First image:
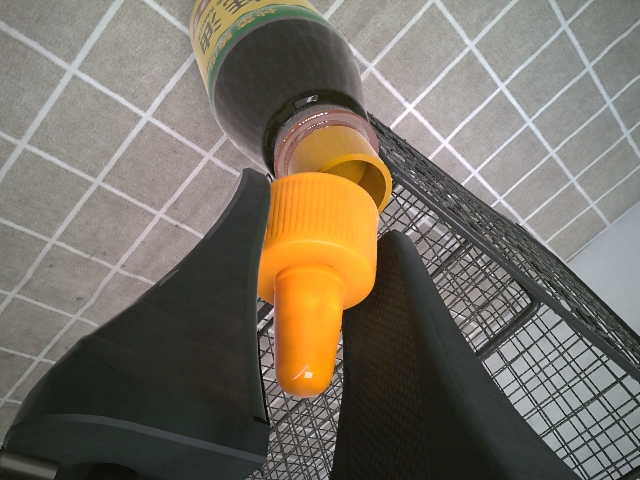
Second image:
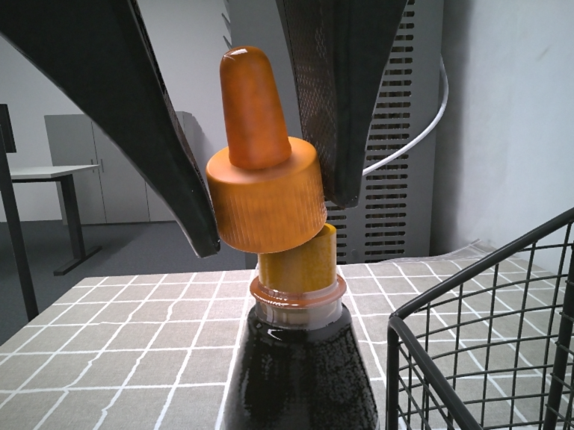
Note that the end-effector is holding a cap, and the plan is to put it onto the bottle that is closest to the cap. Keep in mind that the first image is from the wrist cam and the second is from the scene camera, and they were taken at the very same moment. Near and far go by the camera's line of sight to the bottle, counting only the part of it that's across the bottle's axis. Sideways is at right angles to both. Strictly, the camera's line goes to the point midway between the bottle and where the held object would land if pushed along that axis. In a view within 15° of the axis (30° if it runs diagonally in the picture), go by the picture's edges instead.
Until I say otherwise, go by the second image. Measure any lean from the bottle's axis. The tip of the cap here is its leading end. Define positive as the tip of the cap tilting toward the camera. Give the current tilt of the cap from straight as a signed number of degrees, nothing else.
-21

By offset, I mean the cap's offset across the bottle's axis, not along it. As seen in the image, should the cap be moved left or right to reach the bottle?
Right

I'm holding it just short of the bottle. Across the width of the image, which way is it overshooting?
To the left.

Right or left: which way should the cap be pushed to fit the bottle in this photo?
It should be pushed to the right.

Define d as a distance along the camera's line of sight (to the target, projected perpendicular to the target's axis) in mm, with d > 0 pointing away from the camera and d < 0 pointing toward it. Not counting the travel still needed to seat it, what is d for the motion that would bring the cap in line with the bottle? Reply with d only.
8.0

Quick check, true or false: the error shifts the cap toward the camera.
True

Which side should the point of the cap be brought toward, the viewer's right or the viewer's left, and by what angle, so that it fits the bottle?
The viewer's left, 5°

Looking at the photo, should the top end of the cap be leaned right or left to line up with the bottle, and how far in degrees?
Right, 5°

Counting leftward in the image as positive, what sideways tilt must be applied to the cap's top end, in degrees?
-5°
